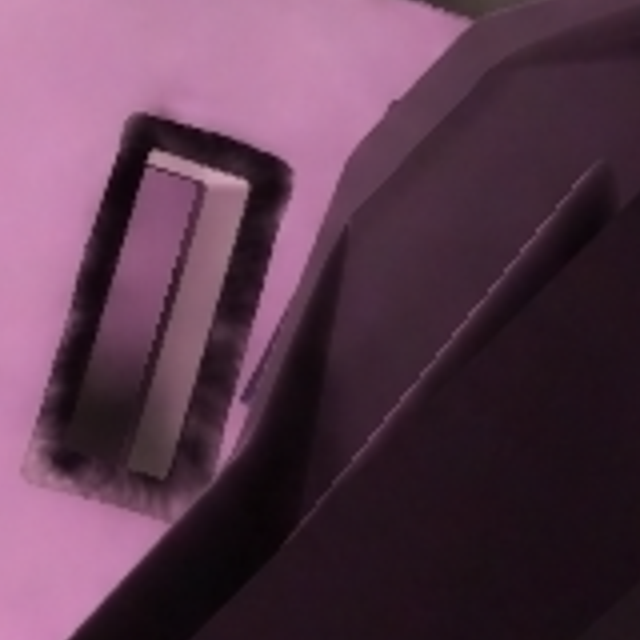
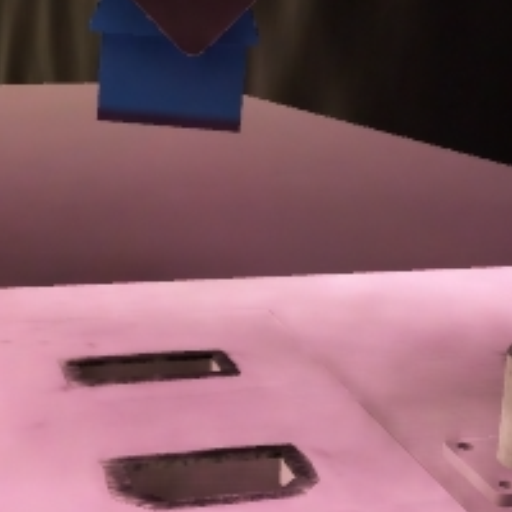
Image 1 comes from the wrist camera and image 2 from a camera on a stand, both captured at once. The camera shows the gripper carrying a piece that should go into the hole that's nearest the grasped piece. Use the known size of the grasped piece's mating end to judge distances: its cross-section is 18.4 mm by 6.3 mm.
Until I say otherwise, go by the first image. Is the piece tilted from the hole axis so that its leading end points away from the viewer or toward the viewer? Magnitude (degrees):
0°
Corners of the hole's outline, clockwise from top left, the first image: (150, 145), (257, 181), (171, 482), (62, 449)
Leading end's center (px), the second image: (169, 123)
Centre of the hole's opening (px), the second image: (150, 366)
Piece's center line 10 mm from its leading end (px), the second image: (174, 45)

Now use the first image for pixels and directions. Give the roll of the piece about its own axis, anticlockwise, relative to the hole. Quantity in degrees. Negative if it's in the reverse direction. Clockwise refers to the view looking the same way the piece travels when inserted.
-13

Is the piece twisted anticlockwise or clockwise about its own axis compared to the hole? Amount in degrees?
Clockwise, 13°
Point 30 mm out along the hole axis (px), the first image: (343, 327)

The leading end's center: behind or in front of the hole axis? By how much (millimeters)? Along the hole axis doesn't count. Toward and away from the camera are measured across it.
In front, 0.3 mm
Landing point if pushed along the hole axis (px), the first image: (159, 270)
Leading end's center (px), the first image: (364, 278)

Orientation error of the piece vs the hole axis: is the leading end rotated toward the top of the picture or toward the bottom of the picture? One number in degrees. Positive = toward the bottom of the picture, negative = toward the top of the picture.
4
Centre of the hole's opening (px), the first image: (160, 313)
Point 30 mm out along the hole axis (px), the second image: (151, 149)
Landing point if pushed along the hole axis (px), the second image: (167, 363)

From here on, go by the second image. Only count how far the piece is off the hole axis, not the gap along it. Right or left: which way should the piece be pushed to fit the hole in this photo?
It should be pushed to the left.
